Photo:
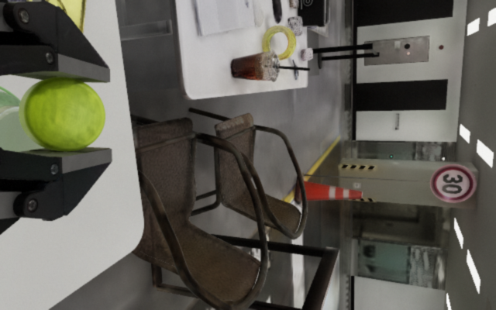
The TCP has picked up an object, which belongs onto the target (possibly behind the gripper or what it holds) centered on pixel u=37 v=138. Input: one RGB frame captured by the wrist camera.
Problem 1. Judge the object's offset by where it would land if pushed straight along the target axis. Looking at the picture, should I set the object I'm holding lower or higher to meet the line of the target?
lower

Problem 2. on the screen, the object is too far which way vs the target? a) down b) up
b

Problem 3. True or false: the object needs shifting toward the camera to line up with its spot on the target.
False

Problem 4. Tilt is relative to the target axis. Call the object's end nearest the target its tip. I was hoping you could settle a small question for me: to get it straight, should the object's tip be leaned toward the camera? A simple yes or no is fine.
Yes
